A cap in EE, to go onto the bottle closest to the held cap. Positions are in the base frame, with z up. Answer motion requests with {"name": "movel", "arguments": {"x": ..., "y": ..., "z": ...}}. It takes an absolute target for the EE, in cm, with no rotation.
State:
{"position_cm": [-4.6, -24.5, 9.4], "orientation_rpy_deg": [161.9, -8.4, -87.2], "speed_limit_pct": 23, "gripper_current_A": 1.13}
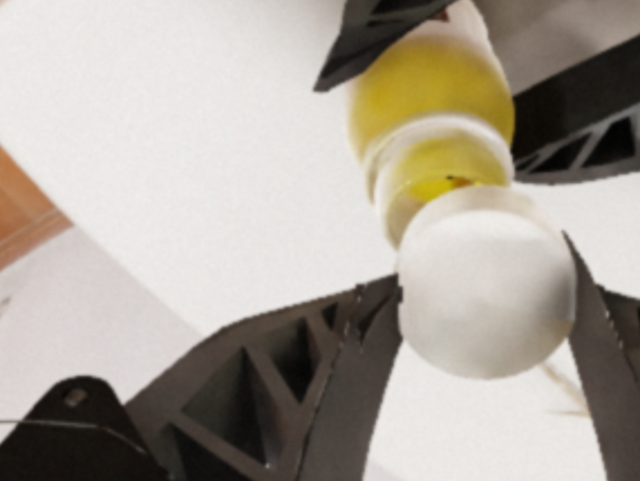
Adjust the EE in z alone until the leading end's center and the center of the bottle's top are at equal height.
{"name": "movel", "arguments": {"x": -4.6, "y": -24.5, "z": 8.2}}

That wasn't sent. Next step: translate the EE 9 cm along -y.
{"name": "movel", "arguments": {"x": -4.6, "y": -33.5, "z": 9.4}}
